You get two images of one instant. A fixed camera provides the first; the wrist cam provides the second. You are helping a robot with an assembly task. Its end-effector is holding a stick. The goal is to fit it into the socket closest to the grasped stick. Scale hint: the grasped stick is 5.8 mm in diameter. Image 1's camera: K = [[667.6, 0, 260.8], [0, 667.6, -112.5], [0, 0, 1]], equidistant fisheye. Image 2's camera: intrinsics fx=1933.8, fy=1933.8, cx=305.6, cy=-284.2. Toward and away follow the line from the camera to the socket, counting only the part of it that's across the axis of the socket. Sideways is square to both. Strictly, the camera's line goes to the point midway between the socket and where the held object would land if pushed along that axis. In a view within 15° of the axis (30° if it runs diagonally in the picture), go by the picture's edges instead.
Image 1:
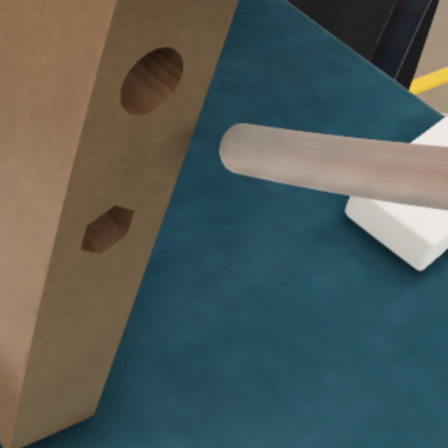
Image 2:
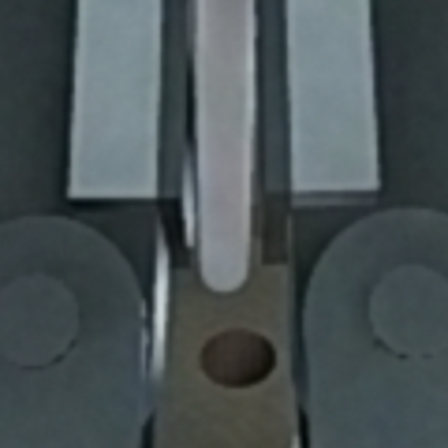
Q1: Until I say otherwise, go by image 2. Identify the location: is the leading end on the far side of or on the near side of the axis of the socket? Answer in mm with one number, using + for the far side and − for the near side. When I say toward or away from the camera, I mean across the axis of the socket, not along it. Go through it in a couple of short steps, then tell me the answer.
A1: Image 2: leading end at (224, 270), socket at (238, 358)
Image 1: leading end at (235, 147), socket at (152, 81)
Let g be the gap along the axis, d the offset away from image 2's camera, and s the offset to the right in image 2
s ≈ -1.7 mm
In image 2 it looks 10.4 mm out along the axis: 0.69 g + 0.72 d = 10.4
In image 1 it looks -0.1 mm across the axis (down is positive): 0.67 d + 0.74 s = -0.1
Solving: g = 13.3 mm, d = 1.7 mm
=> +1.7
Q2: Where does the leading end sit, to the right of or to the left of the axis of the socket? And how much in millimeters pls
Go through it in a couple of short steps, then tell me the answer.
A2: Leading end at (224, 270), socket at (238, 358)
Gap along the axis ≈ 13.2 mm
Pushed straight in, it lands at (224, 348)
Its miss has a component of 13.1 px left
Scale that way ≈ 7.88 px/mm
Offset = 13.1 / 7.88 = 1.7 mm
=> Left, 1.7 mm
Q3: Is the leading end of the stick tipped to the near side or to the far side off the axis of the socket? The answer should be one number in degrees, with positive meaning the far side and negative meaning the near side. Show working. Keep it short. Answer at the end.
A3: If it were straight, the stick would be seen about 46° from end-on
It's seen about 17° from end-on
Its back end leans 46 - 17 = 29° to the near side, so its leading end points to the far side
=> +29
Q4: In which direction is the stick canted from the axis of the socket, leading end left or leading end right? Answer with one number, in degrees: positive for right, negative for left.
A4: 0
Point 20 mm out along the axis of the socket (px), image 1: (271, 176)
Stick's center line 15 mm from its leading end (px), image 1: (338, 164)
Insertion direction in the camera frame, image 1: [-0.72, -0.34, 0.61]
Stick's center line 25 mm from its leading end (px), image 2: (224, 202)
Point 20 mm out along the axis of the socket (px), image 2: (237, 238)
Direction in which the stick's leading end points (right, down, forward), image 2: [-0.04, 0.55, 0.83]
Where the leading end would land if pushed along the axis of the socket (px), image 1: (161, 88)
